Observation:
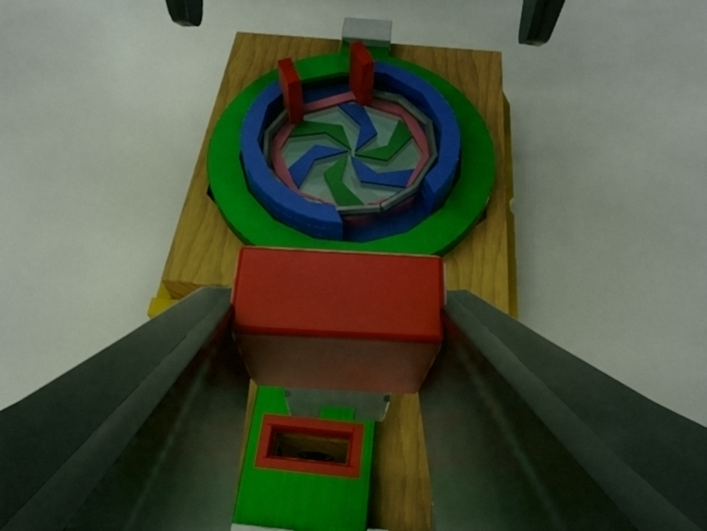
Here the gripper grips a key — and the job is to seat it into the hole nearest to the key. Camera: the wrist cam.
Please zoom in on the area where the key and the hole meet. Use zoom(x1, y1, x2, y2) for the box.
zoom(110, 181, 460, 531)
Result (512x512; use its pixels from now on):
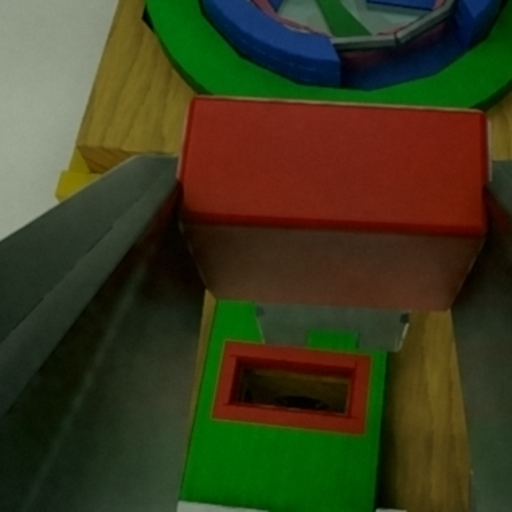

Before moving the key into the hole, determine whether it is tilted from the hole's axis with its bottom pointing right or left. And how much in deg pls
Left, 1°

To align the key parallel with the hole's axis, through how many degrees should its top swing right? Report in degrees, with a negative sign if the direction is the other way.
-1

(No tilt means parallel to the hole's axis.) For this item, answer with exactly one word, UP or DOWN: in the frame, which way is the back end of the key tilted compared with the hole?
DOWN

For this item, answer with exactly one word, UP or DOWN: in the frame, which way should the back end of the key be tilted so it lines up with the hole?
UP

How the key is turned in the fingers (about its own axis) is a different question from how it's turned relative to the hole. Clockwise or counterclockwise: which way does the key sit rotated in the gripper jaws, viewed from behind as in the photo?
Clockwise

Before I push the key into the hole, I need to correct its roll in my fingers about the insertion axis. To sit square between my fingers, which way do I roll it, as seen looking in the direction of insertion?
Counterclockwise

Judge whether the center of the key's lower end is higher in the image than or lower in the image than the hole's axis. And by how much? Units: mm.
Lower, 1.3 mm

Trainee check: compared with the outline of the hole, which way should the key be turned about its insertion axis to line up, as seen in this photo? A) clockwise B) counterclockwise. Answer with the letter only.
A
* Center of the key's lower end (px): (332, 335)
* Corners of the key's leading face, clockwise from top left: (274, 318), (391, 324), (391, 352), (272, 346)
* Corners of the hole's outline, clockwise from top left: (239, 358), (352, 370), (348, 414), (231, 402)
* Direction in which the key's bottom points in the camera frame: [-0.03, 0.44, 0.90]
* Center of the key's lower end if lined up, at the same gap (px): (279, 324)
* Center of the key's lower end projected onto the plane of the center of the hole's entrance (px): (335, 395)
